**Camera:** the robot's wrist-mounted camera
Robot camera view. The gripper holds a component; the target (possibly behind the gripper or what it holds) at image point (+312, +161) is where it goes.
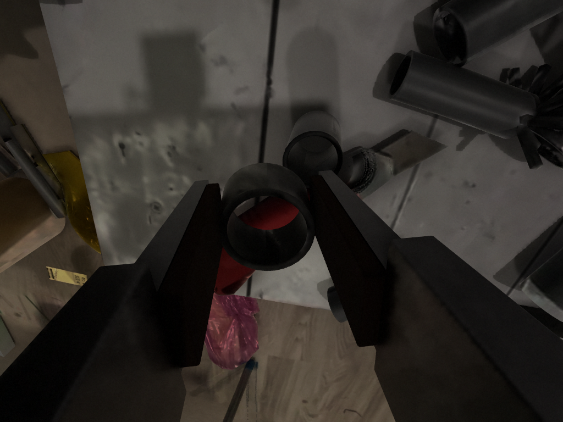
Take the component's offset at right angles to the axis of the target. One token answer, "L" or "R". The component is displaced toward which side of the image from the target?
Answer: L
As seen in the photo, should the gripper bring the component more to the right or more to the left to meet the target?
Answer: It should bring it more to the right.
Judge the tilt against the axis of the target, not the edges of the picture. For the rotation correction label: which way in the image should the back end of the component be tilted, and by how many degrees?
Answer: Left, 10°
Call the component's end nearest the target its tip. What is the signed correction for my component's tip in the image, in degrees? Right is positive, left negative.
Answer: 10°
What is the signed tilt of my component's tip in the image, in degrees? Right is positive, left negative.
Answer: -10°
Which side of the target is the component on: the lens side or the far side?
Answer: the far side
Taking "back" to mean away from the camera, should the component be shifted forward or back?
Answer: forward
